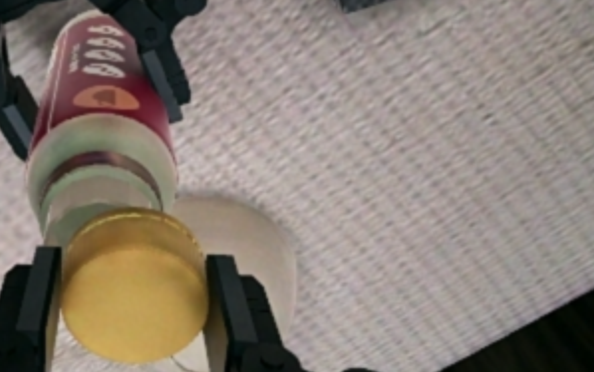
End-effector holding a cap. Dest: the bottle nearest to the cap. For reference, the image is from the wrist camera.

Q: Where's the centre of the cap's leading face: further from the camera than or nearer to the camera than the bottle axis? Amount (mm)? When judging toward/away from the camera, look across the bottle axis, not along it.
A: 0.0 mm
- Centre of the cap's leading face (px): [133, 266]
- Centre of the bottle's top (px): [100, 248]
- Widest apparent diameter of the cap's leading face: 140 px
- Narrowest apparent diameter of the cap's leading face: 114 px
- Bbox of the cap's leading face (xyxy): [64, 206, 204, 320]
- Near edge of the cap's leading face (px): [133, 206]
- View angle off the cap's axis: 38 degrees
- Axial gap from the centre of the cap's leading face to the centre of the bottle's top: 8.5 mm
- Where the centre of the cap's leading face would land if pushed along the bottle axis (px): [132, 248]
